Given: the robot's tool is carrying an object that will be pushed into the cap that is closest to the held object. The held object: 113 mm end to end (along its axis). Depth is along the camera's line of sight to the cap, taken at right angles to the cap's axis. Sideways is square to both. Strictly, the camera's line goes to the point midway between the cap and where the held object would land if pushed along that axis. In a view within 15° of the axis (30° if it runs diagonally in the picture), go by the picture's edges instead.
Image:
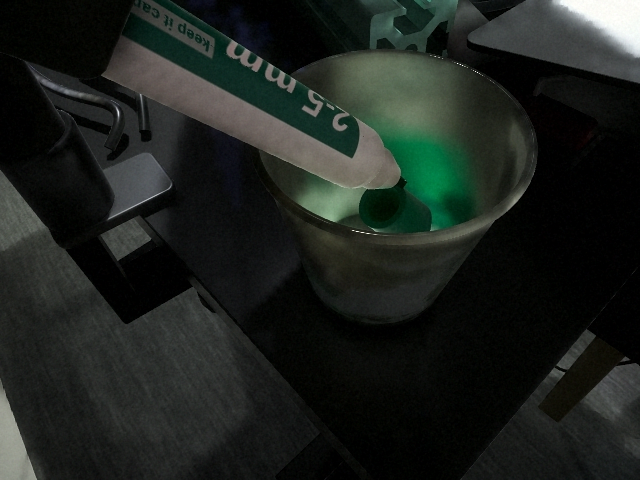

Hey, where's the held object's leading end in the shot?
(402, 182)
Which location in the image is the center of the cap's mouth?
(381, 203)
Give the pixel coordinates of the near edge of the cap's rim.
(393, 215)
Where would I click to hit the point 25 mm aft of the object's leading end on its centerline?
(346, 152)
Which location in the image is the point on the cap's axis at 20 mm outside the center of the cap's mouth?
(350, 178)
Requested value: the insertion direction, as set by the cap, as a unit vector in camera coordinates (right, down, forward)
[0.54, 0.30, 0.79]
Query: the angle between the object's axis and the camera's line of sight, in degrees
40
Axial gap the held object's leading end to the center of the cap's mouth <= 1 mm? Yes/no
no
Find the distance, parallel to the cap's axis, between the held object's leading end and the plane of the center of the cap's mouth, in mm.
6.1 mm
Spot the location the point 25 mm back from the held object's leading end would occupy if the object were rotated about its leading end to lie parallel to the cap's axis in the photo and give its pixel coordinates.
(362, 143)
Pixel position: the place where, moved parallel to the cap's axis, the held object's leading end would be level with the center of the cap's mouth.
(410, 190)
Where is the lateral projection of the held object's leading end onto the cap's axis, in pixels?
(372, 196)
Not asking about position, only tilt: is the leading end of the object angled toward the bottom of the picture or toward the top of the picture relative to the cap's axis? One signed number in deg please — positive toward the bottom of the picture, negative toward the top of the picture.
-10
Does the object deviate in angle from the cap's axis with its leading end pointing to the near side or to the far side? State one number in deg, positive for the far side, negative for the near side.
-6
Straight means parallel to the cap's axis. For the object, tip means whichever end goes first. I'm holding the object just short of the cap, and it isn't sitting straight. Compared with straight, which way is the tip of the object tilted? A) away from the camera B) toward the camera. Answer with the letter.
B
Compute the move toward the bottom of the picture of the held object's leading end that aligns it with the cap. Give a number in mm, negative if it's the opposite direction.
8.8
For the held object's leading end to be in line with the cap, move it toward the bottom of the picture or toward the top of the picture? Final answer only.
down
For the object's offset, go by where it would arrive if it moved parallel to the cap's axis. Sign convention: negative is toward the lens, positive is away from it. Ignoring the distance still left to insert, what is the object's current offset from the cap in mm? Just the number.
-4.6
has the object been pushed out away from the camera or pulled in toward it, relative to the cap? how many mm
pulled in toward the camera, 4.6 mm
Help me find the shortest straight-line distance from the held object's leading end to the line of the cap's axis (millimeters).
10.0
